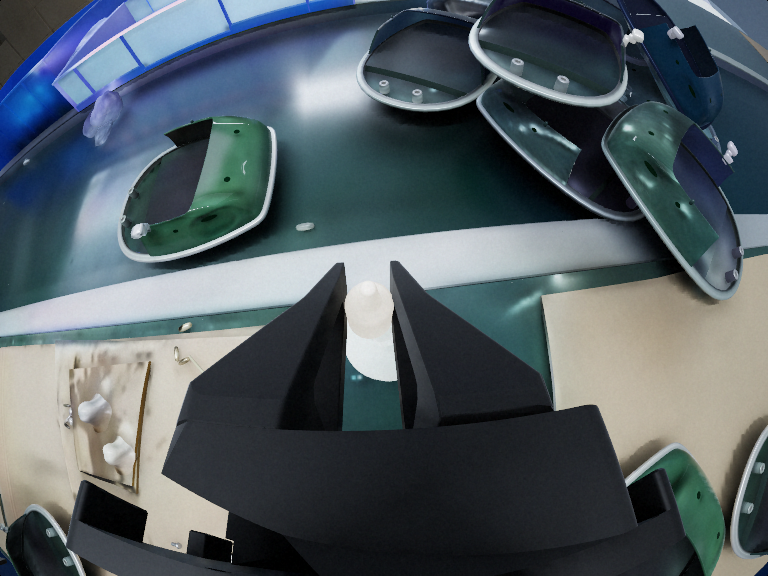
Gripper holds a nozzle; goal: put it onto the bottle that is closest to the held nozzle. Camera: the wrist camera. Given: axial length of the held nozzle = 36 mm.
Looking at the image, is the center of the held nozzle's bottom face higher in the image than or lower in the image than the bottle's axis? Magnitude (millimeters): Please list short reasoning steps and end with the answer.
Lower end at (369, 317), bottle at (381, 328)
Gap along the axis ≈ 22.4 mm
Pushed straight on, it lands at (376, 327)
Its miss has a component of 0.2 px up in the image
Scale that way ≈ 2.2 px/mm
Offset = 0.2 / 2.2 = 0.1 mm
Answer: higher, 0.1 mm
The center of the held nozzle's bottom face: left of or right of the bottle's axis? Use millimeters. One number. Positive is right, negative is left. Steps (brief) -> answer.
Lower end at (369, 317), bottle at (381, 328)
Gap along the axis ≈ 22.4 mm
Pushed straight on, it lands at (376, 327)
Its miss has a component of 5.3 px left
Scale that way ≈ 2.23 px/mm
Offset = 5.3 / 2.23 = 2.4 mm
Answer: -2.4
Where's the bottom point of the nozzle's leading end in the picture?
(369, 339)
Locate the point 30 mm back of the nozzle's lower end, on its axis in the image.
(365, 292)
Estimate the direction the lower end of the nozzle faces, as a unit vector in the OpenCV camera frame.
[0.00, 0.32, 0.95]
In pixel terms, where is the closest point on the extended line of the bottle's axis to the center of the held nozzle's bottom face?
(376, 317)
